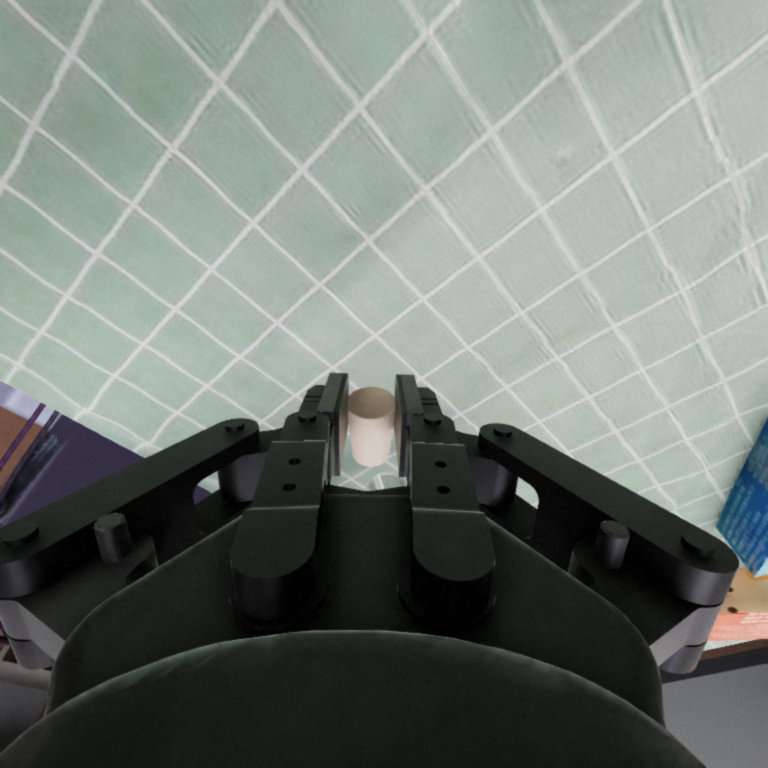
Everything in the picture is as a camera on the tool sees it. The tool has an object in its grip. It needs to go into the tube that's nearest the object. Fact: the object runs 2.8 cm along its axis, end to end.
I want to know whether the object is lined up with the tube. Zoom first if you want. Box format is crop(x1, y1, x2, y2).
crop(290, 370, 460, 540)
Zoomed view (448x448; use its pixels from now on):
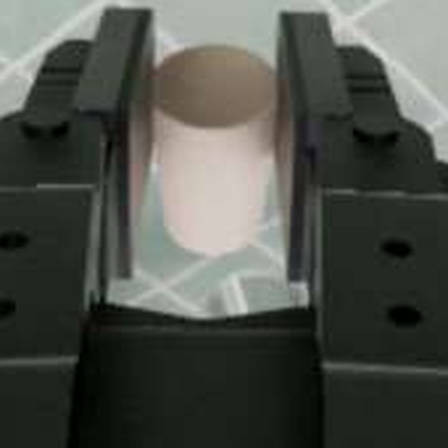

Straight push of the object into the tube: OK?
Not yet. Swing the object's rear end 12 deg to the left, pivoting on its leading end. Move the object 2.1 mm to the right and 0.7 mm toward the viewer. Then slide it straight in.

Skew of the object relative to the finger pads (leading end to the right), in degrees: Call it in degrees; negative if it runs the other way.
0

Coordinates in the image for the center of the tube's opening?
(253, 314)

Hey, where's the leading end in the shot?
(212, 219)

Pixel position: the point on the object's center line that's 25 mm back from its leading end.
(214, 98)

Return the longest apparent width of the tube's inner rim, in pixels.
101 px

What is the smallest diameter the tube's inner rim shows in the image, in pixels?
83 px

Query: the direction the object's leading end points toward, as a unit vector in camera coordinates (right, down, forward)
[-0.03, 0.79, 0.61]

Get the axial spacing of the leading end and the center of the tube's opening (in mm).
25.9 mm

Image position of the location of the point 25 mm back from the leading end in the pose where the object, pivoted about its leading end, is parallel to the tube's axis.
(180, 107)

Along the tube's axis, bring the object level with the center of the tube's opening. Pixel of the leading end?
(240, 314)
